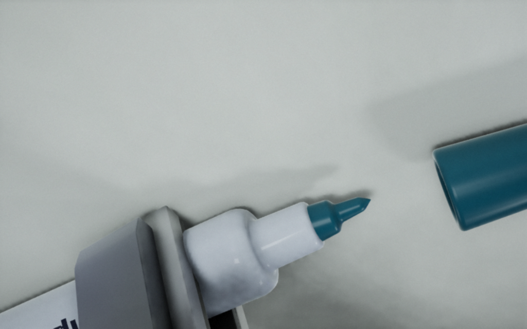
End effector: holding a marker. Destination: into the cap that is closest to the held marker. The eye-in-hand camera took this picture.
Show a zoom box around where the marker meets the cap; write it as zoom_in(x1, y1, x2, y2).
zoom_in(227, 29, 527, 329)
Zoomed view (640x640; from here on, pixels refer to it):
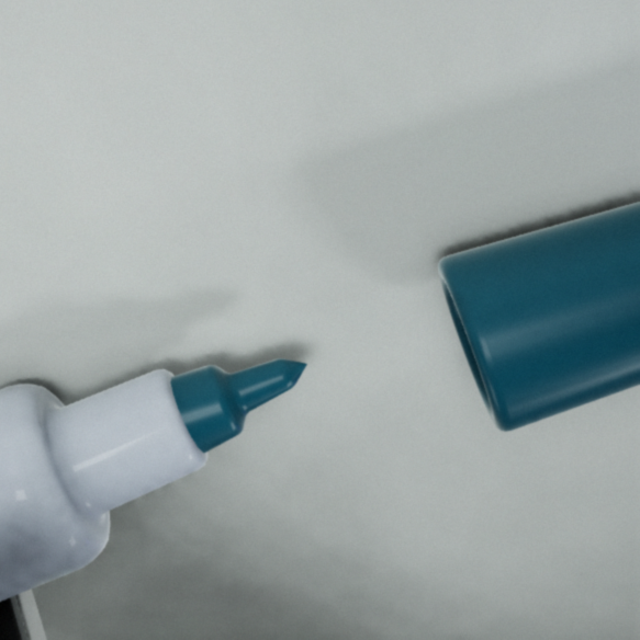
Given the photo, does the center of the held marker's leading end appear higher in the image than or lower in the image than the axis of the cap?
Higher
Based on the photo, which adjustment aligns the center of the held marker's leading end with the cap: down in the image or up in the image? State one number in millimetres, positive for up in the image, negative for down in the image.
-2.8
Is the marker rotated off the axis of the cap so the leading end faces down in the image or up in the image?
Up
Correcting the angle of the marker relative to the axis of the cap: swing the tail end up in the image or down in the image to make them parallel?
Up
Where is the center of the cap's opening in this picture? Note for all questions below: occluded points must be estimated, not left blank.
(466, 346)
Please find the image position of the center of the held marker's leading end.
(307, 363)
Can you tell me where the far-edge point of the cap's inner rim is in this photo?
(462, 346)
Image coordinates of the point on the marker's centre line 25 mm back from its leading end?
(65, 467)
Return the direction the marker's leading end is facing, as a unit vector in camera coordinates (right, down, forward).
[0.89, -0.41, -0.21]
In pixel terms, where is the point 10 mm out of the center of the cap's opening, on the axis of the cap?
(355, 381)
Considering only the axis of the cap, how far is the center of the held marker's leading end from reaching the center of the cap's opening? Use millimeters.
13.6 mm
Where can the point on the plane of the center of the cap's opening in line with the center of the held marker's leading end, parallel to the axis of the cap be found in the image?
(453, 316)
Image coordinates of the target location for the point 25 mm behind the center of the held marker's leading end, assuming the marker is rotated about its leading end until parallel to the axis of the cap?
(57, 445)
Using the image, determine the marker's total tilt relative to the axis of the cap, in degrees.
5°
